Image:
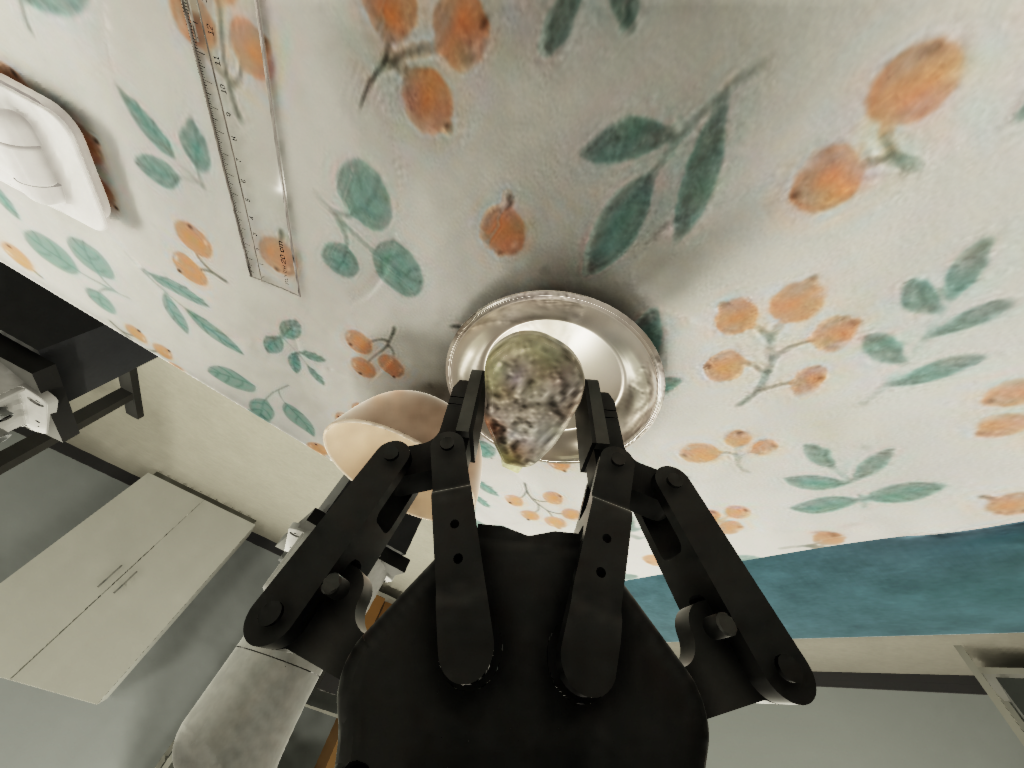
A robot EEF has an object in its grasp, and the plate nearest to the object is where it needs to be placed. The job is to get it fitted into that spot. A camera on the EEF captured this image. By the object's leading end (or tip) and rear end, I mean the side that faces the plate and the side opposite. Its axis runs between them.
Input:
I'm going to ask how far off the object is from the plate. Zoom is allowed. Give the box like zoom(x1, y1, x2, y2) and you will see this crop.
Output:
zoom(290, 60, 880, 650)
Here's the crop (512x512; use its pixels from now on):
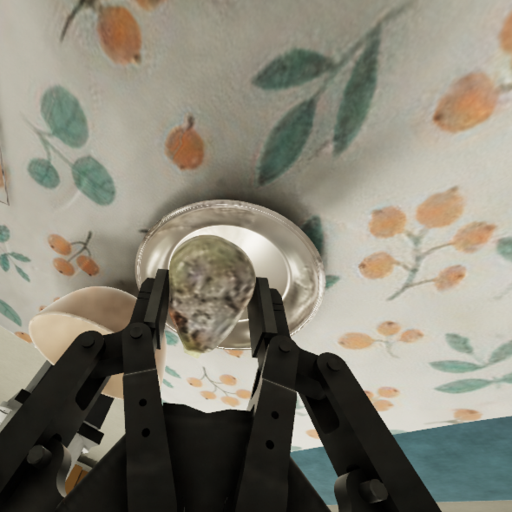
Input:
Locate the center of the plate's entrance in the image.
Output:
[223, 291]
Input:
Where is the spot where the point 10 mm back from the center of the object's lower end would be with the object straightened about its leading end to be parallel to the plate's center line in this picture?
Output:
[205, 309]
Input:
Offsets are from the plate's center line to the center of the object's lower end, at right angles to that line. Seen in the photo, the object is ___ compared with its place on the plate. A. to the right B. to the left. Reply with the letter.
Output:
B
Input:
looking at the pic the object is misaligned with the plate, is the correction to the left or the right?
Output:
to the right
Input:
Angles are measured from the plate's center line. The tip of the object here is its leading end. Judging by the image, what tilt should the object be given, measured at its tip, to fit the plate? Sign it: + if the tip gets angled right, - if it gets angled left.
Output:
8°
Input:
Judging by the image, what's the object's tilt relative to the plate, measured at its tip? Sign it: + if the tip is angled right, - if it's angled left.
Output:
-8°
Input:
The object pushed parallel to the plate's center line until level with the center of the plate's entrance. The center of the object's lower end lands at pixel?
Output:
[218, 258]
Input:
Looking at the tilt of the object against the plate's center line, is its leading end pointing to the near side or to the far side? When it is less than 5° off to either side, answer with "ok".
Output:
ok
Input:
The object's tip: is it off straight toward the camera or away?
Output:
Away, by 2°.
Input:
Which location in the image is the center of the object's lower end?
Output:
[208, 297]
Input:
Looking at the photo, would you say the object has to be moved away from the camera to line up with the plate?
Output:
Yes
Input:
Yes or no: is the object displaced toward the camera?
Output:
Yes
